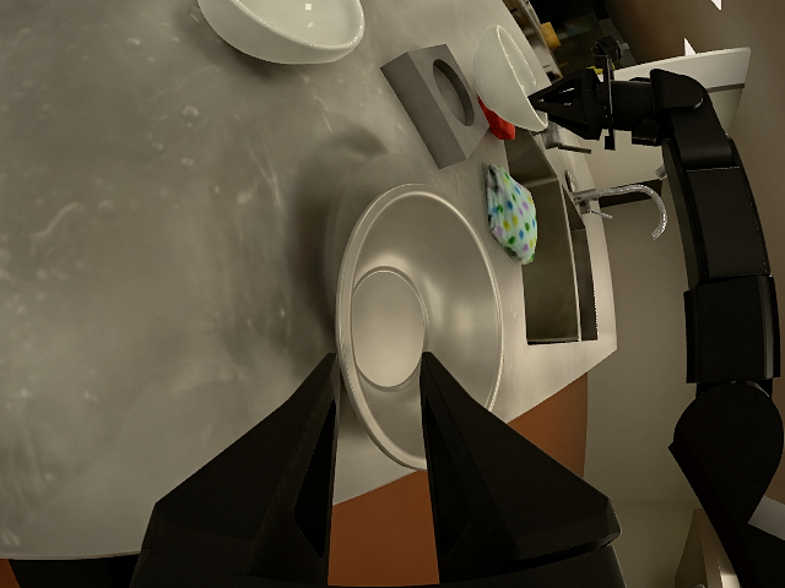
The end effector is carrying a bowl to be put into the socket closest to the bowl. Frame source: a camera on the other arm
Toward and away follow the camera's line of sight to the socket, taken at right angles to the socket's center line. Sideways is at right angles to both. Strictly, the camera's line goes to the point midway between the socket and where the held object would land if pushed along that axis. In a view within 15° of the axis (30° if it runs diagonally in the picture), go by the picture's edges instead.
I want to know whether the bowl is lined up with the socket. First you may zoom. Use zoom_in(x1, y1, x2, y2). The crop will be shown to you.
zoom_in(400, 20, 580, 200)
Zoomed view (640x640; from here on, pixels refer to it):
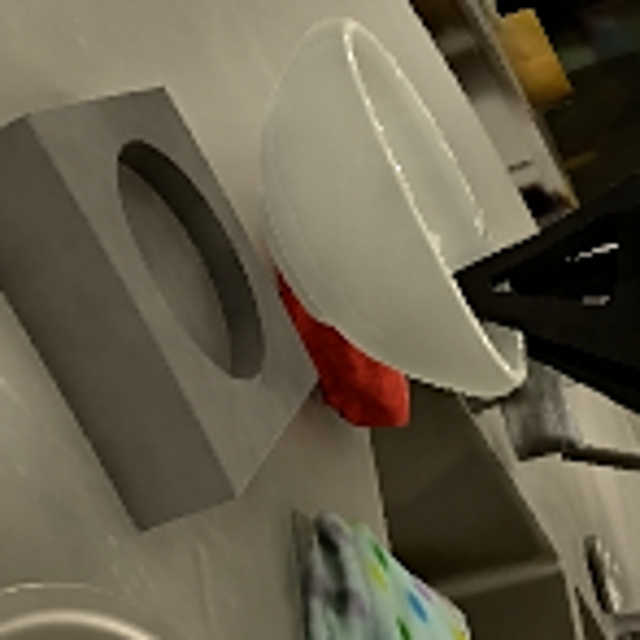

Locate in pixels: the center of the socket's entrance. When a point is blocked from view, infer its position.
[195, 258]

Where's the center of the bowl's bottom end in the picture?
[296, 254]

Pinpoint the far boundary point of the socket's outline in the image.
[232, 243]

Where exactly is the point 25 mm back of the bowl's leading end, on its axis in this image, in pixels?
[368, 225]

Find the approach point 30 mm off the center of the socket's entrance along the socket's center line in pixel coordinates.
[283, 220]

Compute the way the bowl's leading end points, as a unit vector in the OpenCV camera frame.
[-0.74, 0.12, 0.66]

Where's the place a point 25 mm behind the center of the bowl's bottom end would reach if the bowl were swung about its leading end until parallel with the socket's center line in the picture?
[369, 226]

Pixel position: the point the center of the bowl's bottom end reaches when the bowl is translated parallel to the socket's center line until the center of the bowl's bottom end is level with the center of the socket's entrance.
[227, 282]

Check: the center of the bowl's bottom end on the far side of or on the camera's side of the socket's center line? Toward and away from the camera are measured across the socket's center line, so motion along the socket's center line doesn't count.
far side

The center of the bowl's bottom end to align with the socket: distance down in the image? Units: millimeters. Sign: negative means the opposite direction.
-11.2

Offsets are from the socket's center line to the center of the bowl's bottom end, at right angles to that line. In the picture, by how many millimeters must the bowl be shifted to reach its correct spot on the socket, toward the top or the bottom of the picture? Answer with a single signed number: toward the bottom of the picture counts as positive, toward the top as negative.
-11.2 mm
